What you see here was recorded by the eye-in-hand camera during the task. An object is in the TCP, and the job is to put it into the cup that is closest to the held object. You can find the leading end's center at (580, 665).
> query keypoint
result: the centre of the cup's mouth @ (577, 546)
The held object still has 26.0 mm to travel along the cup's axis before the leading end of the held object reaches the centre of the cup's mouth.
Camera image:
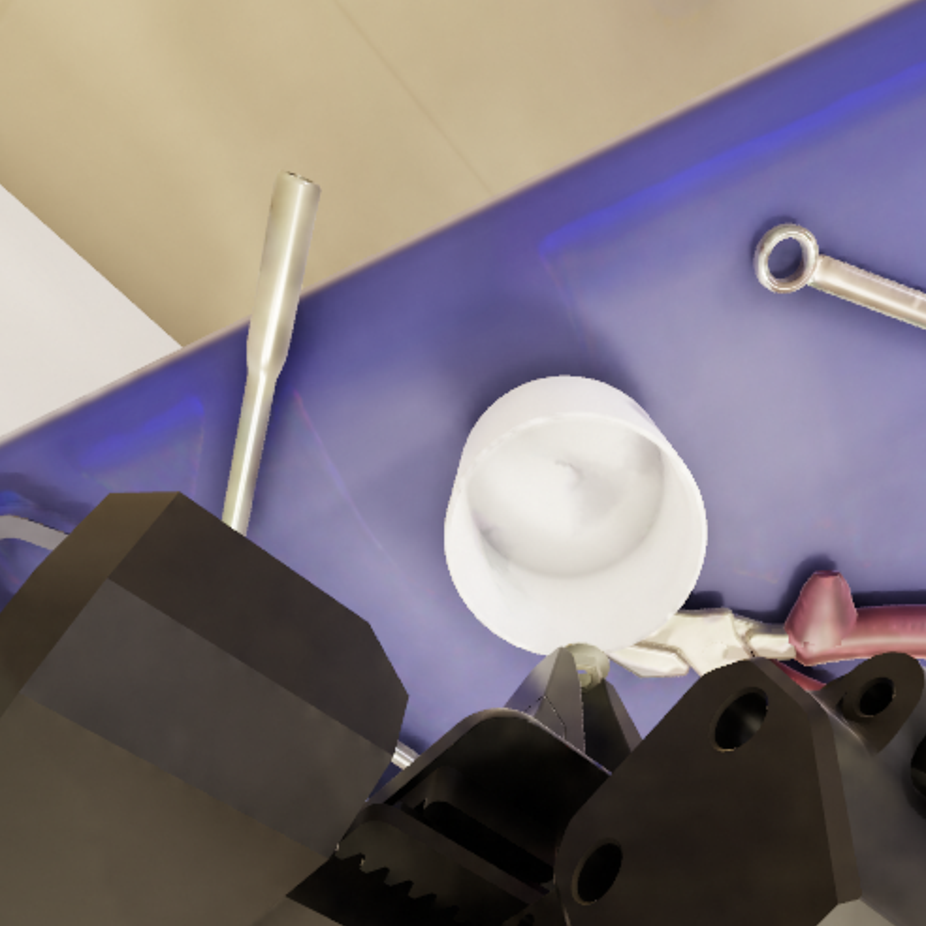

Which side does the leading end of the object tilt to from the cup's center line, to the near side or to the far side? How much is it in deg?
near side, 4.4°
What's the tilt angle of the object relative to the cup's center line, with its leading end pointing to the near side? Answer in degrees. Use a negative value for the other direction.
4.4
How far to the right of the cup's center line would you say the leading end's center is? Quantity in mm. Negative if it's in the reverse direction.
-4
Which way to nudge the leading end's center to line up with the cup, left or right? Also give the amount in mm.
right, 4 mm
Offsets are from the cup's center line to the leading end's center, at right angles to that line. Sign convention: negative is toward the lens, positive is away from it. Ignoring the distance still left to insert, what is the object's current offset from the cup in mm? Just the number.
19
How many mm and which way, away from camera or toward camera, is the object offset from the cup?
19 mm away from the camera.
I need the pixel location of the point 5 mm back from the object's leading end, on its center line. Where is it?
(580, 678)
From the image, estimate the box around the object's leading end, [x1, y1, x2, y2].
[551, 641, 609, 687]
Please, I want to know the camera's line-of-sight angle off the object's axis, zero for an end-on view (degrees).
37.7°
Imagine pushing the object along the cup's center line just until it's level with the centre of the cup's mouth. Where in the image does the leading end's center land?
(573, 612)
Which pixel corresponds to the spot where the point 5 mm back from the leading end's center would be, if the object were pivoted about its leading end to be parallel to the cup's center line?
(582, 676)
